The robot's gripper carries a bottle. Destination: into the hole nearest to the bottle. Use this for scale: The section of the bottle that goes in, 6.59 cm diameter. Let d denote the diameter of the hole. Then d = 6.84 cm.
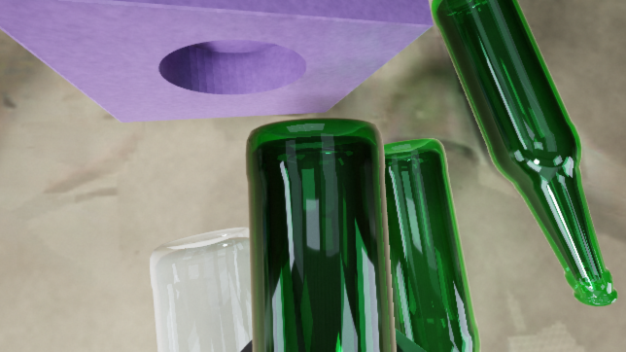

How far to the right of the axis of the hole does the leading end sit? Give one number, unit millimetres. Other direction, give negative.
33.8
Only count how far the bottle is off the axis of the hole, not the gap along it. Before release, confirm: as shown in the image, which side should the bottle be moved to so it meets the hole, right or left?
Left
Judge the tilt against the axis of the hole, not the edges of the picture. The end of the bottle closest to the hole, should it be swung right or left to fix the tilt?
It should be swung left.
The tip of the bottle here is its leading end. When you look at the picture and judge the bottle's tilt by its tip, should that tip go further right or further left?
The tip should go further left.
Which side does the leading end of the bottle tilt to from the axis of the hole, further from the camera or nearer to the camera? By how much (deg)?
Nearer, 3 degrees
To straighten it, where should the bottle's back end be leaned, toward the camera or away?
It should be leaned toward the camera.
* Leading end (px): x=314, y=127
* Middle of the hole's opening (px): x=238, y=72
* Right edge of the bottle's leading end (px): x=372, y=125
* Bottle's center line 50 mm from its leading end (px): x=319, y=230
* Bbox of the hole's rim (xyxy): [158, 39, 306, 94]
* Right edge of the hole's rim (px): x=306, y=67
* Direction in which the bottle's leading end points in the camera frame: [-0.06, -0.99, 0.09]
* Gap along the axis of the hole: 32.1 mm
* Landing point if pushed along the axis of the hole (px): x=306, y=65
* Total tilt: 5 degrees
